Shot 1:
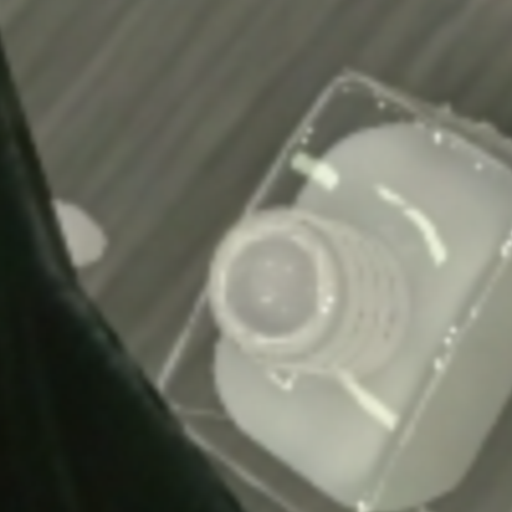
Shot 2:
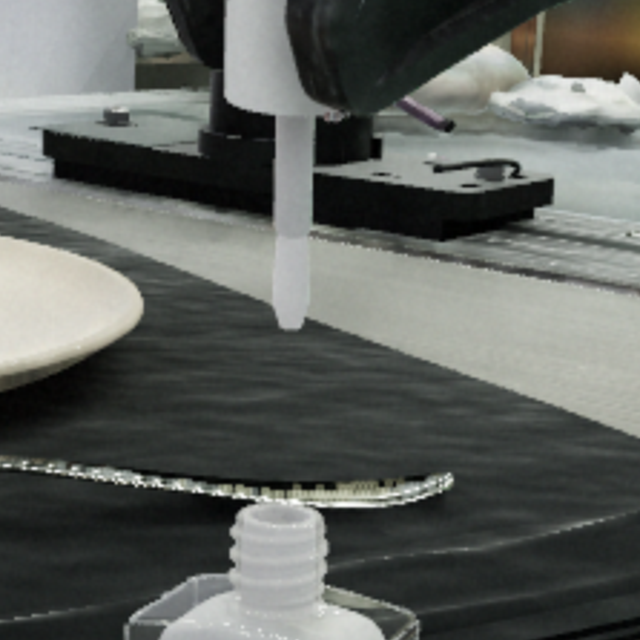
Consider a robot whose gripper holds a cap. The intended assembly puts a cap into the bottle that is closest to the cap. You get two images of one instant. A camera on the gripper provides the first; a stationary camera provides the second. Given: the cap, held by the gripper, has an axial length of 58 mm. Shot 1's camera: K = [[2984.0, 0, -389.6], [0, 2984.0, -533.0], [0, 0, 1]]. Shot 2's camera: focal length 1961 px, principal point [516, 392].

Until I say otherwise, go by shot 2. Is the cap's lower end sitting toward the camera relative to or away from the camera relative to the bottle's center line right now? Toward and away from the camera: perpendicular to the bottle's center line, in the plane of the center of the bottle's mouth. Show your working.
Shot 2: leading end at [290, 326], bottle at [280, 514]
Shot 1: leading end at [93, 244], bottle at [269, 285]
Let g be the gap along the axis, d the offset away from shot 2's camera, and s the offset to the right in shot 2
s ≈ 0.1 mm
In shot 2 it looks 22.0 mm out along the axis: 0.95 g + 0.3 d = 22.0
In shot 1 it looks 12.1 mm out along the axis: 0.43 g - 0.9 d - 0.05 s = 12.1
Solving: g = 23.8 mm, d = -2.1 mm
Answer: Toward
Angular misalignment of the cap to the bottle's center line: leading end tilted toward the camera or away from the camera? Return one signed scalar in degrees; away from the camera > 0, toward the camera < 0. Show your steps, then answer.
If it were straight, the cap would be seen about 78° from end-on
It's seen about 70° from end-on
Its back end leans 78 - 70 = 8° toward the camera, so its leading end points away from the camera
Answer: 8
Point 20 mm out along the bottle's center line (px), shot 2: [288, 353]
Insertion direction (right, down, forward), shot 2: [-0.08, 0.97, 0.24]
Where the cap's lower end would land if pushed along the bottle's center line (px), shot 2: [280, 519]
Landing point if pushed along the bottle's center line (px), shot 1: [243, 281]
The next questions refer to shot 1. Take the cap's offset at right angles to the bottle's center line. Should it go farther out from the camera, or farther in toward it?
Farther in toward the camera, 2.1 mm.
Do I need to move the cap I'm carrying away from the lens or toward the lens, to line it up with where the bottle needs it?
I need to move it toward the lens.
